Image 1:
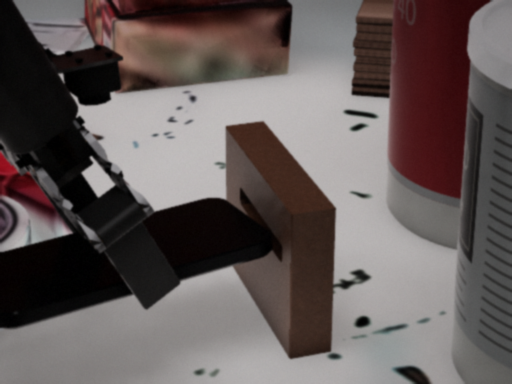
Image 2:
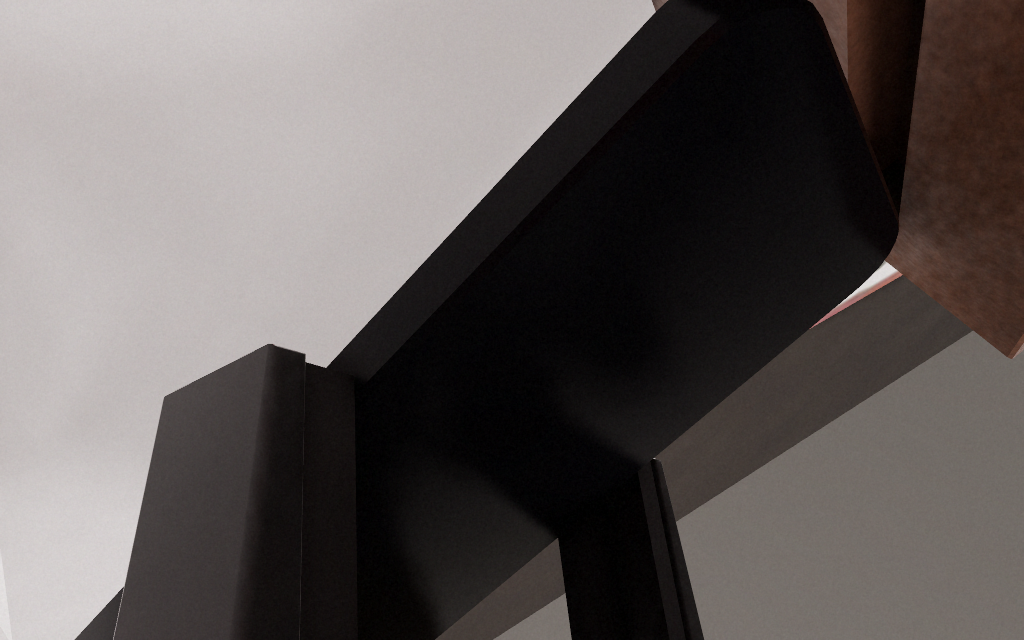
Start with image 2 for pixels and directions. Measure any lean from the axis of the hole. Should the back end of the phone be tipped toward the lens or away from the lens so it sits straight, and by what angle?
Toward the lens, 9°
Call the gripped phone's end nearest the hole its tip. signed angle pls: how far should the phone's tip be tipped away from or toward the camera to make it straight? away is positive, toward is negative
+9°
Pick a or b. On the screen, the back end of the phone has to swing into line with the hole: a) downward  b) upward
b
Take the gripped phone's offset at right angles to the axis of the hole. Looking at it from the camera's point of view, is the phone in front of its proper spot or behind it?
front
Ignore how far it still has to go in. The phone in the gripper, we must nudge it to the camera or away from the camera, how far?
Away from the camera, 2.0 mm.
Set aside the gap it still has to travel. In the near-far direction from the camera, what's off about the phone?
It's too near the camera.
